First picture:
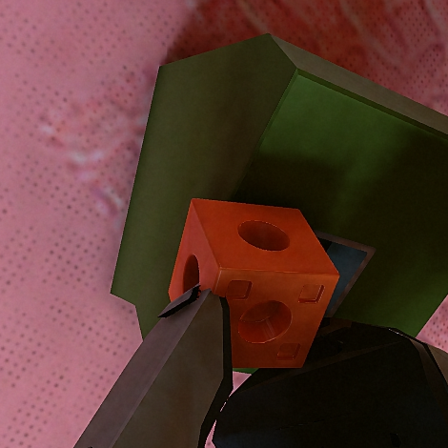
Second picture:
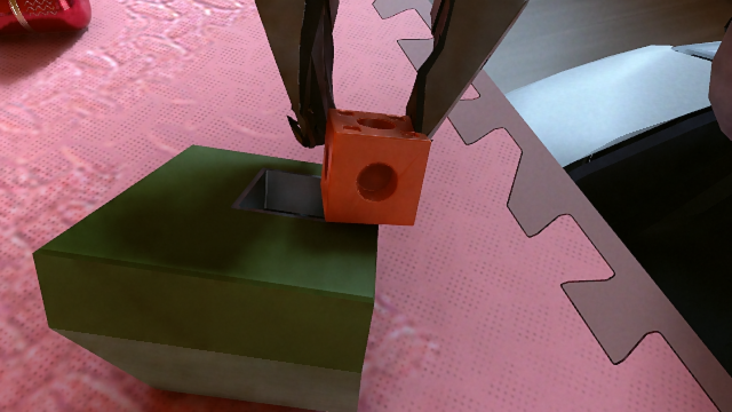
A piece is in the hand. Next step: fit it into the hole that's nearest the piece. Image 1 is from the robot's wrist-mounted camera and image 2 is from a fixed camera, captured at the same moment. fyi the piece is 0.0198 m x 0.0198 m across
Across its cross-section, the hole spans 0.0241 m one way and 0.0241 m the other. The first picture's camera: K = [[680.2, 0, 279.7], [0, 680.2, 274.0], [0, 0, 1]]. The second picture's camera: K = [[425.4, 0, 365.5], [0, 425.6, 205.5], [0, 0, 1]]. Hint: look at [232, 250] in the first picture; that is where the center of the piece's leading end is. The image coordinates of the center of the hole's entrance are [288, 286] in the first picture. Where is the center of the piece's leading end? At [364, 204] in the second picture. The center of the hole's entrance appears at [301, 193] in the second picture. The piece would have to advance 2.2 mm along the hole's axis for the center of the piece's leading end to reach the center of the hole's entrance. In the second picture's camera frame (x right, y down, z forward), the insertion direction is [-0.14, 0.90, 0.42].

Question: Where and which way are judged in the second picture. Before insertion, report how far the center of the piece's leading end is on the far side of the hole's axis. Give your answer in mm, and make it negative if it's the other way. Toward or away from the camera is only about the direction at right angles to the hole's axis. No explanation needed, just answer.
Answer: -7.1
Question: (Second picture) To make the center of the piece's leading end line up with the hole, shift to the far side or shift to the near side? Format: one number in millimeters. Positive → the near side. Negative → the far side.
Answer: -7.1
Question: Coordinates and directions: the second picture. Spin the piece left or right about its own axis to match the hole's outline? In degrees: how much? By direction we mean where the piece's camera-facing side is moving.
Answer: left, 11.4 degrees
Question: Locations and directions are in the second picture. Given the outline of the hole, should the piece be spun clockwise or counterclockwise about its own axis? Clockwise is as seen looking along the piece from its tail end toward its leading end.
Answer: clockwise
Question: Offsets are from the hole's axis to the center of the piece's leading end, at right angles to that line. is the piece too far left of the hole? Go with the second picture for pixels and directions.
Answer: no
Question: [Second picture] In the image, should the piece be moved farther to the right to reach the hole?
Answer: No
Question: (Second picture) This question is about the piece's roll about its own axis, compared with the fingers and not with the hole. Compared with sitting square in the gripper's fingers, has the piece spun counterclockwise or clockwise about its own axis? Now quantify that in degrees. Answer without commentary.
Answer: counterclockwise, 11.1 degrees
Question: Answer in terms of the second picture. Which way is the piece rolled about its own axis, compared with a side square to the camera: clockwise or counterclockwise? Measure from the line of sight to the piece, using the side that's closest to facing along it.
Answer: counterclockwise
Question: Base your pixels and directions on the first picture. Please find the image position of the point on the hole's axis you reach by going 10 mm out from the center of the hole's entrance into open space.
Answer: [305, 320]
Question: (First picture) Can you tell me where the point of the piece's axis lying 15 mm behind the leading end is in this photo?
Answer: [256, 303]
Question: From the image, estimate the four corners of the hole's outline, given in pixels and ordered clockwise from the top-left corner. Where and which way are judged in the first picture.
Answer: [264, 221], [368, 252], [309, 342], [208, 321]
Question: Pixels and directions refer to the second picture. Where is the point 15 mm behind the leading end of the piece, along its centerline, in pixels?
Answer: [373, 144]
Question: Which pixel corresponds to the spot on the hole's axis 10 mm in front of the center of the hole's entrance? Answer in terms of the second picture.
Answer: [304, 155]
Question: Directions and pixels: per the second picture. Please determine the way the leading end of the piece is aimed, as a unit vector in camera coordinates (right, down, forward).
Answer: [-0.13, 0.89, 0.43]
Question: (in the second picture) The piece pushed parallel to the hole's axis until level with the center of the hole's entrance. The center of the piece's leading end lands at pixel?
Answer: [362, 212]
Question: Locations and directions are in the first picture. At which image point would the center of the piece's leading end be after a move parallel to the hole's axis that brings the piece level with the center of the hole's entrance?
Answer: [229, 243]
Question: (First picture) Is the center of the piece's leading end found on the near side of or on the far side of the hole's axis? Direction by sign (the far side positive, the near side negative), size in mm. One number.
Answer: -15.8
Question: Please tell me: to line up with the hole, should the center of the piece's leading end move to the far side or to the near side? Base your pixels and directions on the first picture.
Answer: far side
